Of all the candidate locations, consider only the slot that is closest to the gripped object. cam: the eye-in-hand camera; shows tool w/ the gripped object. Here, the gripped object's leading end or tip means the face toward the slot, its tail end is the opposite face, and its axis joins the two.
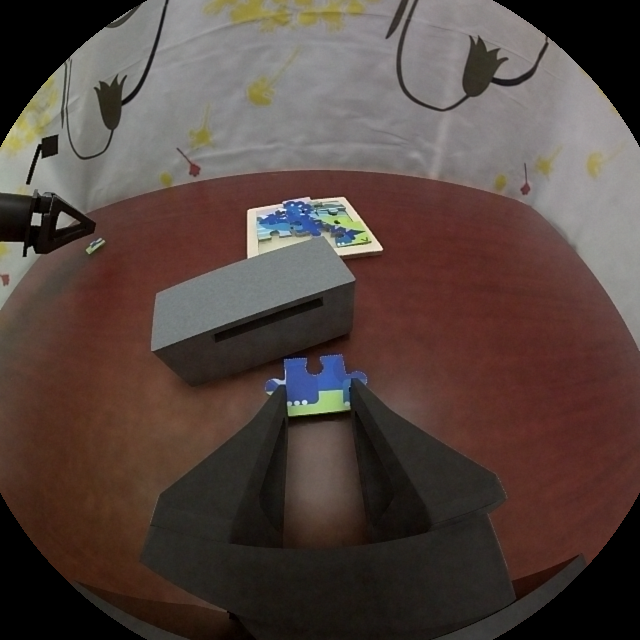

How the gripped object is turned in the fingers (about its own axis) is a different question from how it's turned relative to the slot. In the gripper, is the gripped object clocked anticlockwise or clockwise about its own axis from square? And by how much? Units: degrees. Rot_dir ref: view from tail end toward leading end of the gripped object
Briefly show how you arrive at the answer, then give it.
Across its leading end, its midline runs from (284,360) to (341,355)
Square in the fingers, that would run from (284,361) to (341,355)
So it's rolled about 2° clockwise
Answer: 2° clockwise
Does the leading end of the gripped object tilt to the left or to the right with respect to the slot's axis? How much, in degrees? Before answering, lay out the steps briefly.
Leading end at (313,358)
20 mm back along its center line: (318,395)
If it were straight, that would be at (328,392)
The difference has a component of 10.4 px to the left
At about 2.13 px/mm, that's 10.4 / 2.13 = 4.9 mm
Its tail end leans asin(4.9 / 20) = 14° that way, so its leading end points to the right
Answer: 14° right
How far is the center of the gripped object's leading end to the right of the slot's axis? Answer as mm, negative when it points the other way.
13.7
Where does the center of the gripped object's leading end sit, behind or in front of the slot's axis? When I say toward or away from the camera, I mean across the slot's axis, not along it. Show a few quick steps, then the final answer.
Leading end at (313,358), slot at (267,320)
Gap along the axis ≈ 11.3 mm
Pushed straight in, it lands at (305,341)
Its miss has a component of 33.1 px away from the viewer
Scale that way ≈ 1.22 px/mm
Offset = 33.1 / 1.22 = 27.1 mm
Answer: Behind
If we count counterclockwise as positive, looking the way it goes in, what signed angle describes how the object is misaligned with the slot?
-6°
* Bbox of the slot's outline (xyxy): [209, 296, 323, 343]
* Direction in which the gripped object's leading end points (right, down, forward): [-0.13, -0.79, 0.60]
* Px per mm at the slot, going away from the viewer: 1.5
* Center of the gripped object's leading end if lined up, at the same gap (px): (274,339)
